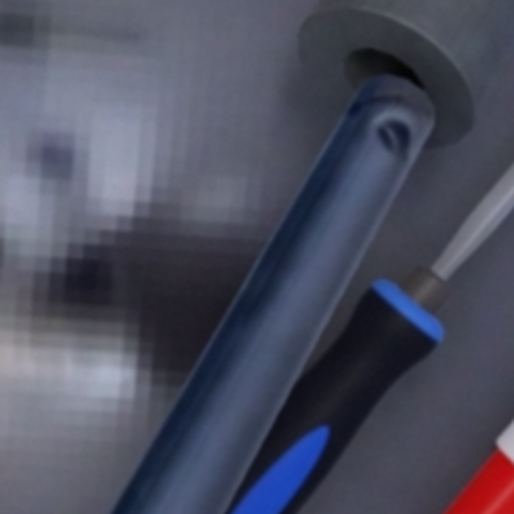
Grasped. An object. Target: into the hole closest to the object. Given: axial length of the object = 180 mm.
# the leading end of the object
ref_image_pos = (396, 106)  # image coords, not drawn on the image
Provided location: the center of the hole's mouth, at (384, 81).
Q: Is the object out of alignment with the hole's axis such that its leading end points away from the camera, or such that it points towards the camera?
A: Away
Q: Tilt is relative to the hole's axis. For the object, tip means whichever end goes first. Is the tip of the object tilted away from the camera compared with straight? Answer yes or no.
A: yes
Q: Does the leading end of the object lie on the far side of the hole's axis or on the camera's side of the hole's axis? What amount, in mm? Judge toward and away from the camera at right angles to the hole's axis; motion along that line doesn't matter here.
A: 3 mm to the camera's side
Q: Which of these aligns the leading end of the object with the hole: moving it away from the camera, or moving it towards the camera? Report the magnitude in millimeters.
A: 3 mm away
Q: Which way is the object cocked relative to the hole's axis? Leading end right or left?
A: Left
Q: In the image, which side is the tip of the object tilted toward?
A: Left
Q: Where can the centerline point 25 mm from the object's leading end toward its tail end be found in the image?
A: (338, 208)
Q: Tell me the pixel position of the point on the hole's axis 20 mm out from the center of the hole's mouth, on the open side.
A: (330, 165)
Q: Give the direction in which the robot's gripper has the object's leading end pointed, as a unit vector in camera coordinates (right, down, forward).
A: [0.44, -0.72, 0.54]
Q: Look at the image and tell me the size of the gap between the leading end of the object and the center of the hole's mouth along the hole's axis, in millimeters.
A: 5
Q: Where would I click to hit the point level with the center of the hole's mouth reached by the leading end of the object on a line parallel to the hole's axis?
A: (409, 85)
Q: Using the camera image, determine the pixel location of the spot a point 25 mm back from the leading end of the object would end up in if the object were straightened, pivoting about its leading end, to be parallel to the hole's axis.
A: (328, 215)
